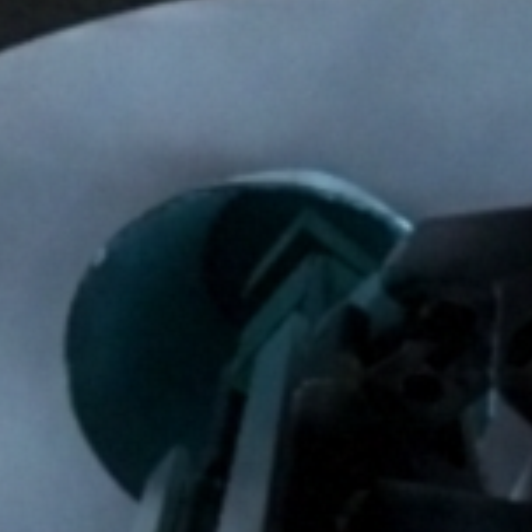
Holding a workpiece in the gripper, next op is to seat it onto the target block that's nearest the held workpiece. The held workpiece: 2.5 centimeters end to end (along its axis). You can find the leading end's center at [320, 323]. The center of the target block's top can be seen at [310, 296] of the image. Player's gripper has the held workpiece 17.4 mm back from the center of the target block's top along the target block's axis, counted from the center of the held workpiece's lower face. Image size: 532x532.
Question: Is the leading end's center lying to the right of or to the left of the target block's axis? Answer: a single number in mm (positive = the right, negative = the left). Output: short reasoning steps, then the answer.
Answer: Leading end at [320, 323], target block at [310, 296]
Gap along the axis ≈ 17.4 mm
Pushed straight on, it lands at [323, 299]
Its miss has a component of 13.6 px to the right
Scale that way ≈ 4.04 px/mm
Offset = 13.6 / 4.04 = 3.4 mm
=> 3.4
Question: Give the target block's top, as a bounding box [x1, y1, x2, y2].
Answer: [238, 225, 383, 363]
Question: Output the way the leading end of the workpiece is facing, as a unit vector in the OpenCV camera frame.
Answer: [0.06, -0.37, 0.93]
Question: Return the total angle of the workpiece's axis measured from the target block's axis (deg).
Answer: 5
